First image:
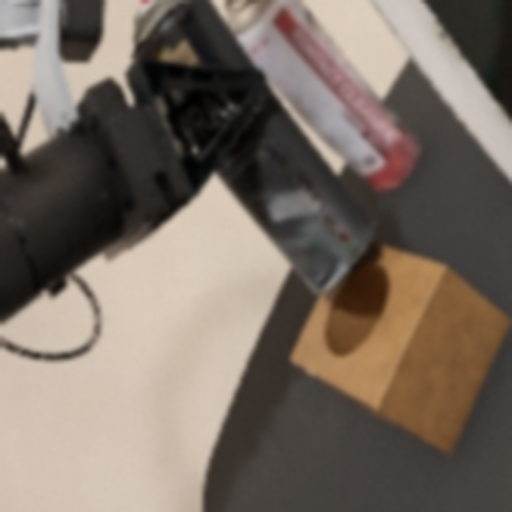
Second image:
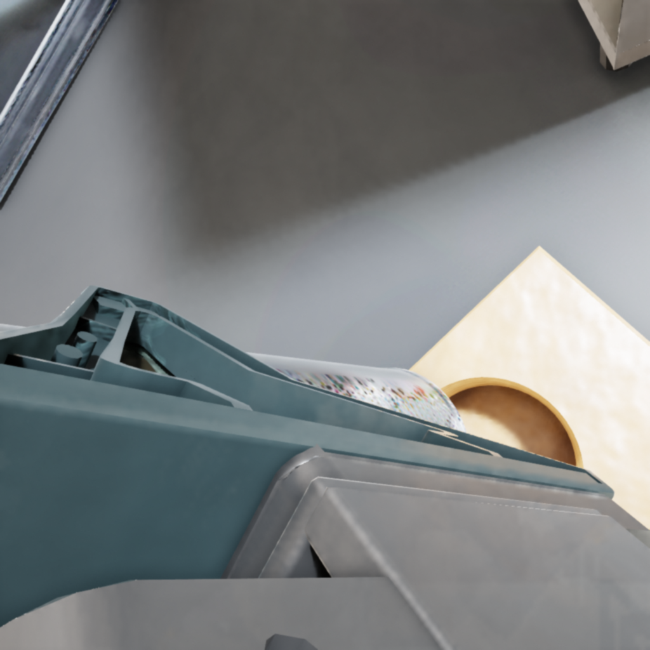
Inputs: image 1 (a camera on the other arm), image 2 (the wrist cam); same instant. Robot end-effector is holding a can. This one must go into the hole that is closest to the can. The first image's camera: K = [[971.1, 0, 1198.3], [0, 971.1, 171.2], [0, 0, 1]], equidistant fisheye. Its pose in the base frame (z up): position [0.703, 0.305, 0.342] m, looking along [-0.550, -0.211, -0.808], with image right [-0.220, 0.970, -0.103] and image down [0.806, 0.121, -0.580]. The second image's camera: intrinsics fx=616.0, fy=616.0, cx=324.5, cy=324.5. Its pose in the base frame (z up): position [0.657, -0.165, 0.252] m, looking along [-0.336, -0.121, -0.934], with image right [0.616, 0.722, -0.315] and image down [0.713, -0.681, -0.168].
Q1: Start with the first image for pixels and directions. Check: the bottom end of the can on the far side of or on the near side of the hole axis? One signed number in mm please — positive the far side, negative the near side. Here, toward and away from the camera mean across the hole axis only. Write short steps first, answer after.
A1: Leading end at [346, 258], hole at [356, 309]
Gap along the axis ≈ 10.2 mm
Pushed straight in, it lands at [358, 268]
Its miss has a component of 18.7 px to the far side
Scale that way ≈ 0.9 px/mm
Offset = 18.7 / 0.9 = 20.8 mm
Answer: 20.8

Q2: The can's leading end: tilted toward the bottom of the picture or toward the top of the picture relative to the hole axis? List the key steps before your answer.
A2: Leading end at [346, 258]
50 mm back along its center line: [288, 189]
If it were straight, that would be at [285, 205]
The difference has a component of 14.3 px toward the top of the picture
At about 1.89 px/mm, that's 14.3 / 1.89 = 7.6 mm
Its tail end leans asin(7.6 / 50) = 9° that way, so its leading end points toward the bottom of the picture
Answer: Down

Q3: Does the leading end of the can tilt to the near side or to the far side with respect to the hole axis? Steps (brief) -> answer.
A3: If it were straight, the can would be seen about 61° from end-on
It's seen about 78° from end-on
Its tail end leans 78 - 61 = 17° to the far side, so its leading end points to the near side
Answer: Near side
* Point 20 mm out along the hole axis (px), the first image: [330, 289]
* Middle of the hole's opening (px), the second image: [487, 466]
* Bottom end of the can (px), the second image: [391, 454]
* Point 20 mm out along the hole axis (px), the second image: [482, 470]
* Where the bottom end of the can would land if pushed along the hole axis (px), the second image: [398, 453]
